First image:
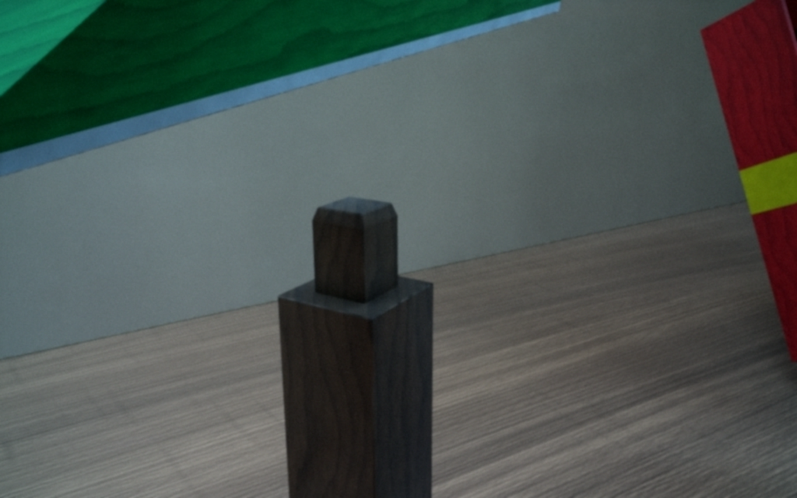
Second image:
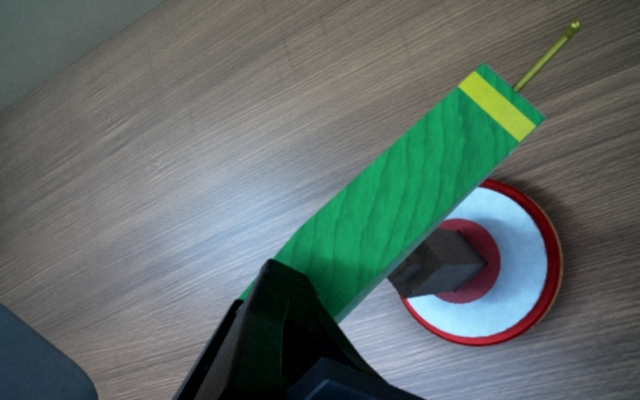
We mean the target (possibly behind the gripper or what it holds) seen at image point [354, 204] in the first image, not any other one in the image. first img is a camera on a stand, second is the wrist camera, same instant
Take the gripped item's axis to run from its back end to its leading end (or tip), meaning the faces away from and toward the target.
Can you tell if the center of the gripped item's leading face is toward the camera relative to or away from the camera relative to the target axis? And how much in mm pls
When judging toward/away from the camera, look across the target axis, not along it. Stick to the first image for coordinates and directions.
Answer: Toward, 1 mm
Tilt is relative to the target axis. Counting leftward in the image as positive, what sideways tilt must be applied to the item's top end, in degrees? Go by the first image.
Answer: 6°
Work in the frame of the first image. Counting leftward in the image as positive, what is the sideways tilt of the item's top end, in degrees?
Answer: -6°
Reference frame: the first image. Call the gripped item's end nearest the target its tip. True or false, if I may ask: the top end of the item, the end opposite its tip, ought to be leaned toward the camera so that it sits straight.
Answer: False
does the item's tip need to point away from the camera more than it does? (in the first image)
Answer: no
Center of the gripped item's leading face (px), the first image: (344, 45)
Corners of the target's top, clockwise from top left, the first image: (315, 206), (349, 195), (393, 202), (360, 214)
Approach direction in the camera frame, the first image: [0.00, 0.96, 0.30]
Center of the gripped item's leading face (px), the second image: (352, 262)
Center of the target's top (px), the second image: (389, 261)
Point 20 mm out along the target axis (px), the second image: (371, 261)
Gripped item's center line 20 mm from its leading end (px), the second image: (331, 274)
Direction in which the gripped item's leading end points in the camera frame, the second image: [0.43, -0.12, 0.90]
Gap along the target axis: 35 mm
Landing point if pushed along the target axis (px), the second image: (386, 262)
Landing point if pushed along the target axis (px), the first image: (348, 205)
